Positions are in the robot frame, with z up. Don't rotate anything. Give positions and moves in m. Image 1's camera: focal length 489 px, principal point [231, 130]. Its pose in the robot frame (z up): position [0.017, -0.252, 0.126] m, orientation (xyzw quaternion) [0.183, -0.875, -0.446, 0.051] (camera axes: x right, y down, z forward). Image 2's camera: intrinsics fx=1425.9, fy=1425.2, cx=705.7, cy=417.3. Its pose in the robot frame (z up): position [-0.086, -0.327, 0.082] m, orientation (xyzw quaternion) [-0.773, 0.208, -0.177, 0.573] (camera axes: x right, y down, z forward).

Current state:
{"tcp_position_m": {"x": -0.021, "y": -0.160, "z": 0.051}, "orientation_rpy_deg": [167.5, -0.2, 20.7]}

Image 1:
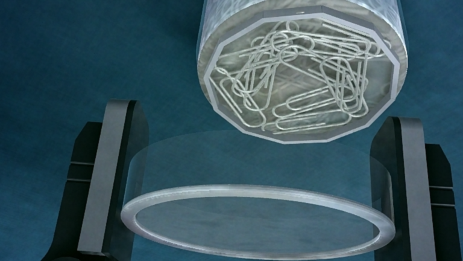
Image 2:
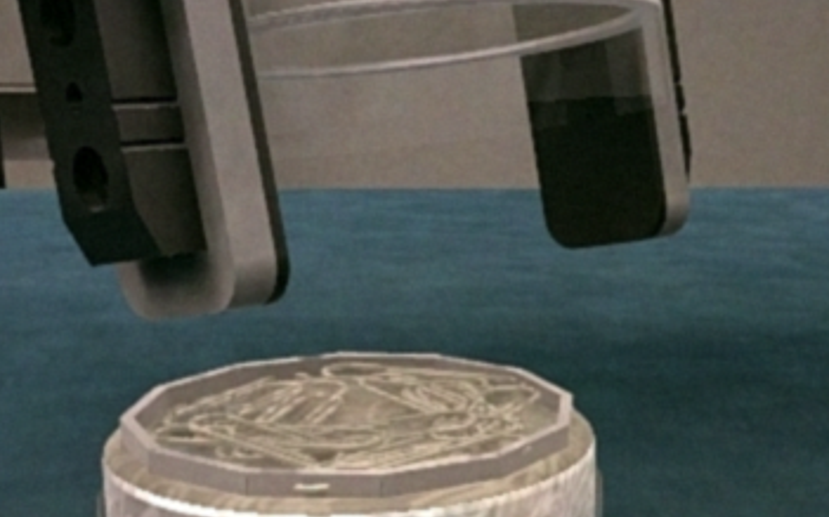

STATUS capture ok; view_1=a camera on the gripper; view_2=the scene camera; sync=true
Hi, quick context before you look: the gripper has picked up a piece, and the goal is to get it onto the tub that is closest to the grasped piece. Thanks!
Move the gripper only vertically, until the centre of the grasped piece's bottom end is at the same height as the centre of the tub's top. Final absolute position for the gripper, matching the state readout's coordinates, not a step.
{"x": -0.021, "y": -0.160, "z": 0.018}
